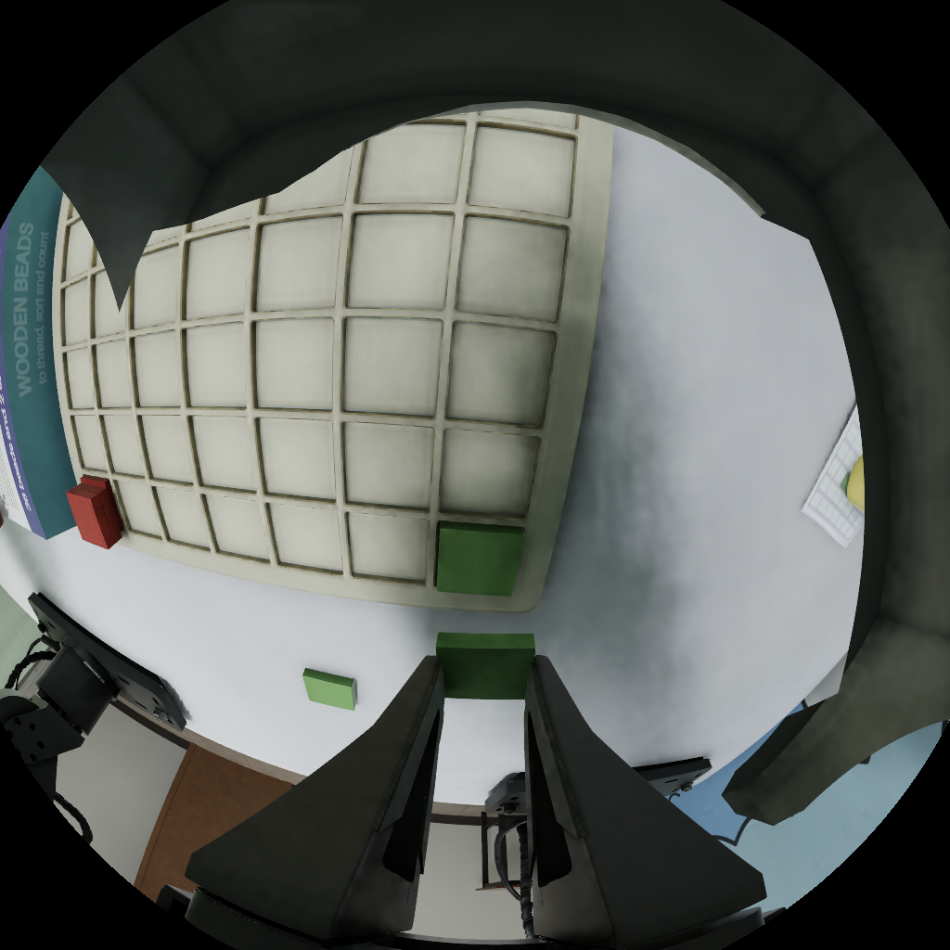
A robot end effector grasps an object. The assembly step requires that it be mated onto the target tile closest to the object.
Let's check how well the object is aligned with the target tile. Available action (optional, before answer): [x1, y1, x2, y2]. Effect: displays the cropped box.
[360, 470, 610, 720]
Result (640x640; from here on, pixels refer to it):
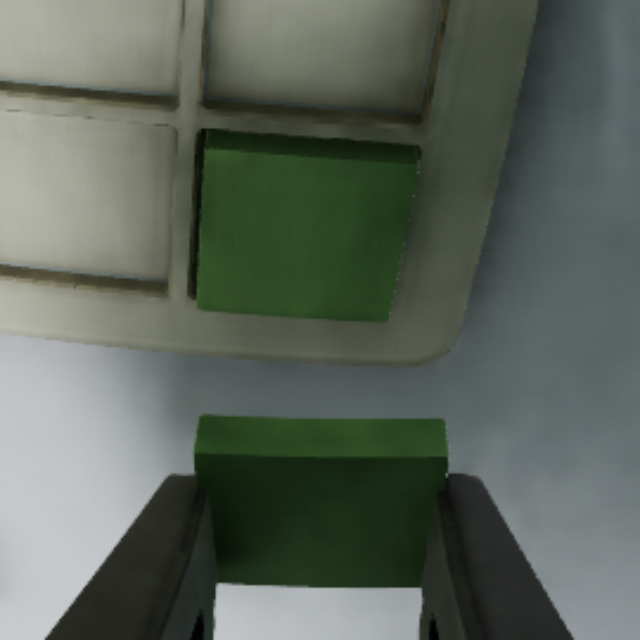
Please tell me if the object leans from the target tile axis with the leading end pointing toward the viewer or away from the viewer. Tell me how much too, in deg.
0.0 deg
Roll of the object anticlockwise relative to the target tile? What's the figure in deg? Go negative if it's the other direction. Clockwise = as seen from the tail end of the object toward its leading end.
6.4
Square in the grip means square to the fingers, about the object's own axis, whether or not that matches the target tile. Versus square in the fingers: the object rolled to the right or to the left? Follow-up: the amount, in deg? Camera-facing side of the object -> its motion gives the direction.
Left, 0.9 deg
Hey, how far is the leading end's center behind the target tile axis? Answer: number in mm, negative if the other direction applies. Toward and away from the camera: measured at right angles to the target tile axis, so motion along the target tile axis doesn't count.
14.6
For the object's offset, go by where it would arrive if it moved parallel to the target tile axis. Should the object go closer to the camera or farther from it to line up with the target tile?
Closer
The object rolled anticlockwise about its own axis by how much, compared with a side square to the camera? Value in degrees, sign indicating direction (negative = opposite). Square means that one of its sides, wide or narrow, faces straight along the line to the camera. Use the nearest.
0.8
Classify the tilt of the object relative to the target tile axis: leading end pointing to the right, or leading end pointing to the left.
Right
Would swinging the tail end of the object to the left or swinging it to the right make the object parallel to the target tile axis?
Right
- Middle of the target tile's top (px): (302, 243)
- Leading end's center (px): (321, 490)
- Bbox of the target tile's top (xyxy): [194, 146, 422, 324]
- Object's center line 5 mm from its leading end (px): (320, 526)
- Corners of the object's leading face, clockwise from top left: (198, 413), (446, 416), (426, 551), (215, 547)
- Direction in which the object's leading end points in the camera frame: [0.05, -0.40, 0.91]
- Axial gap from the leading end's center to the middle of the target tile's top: 26.6 mm
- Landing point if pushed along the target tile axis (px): (315, 329)
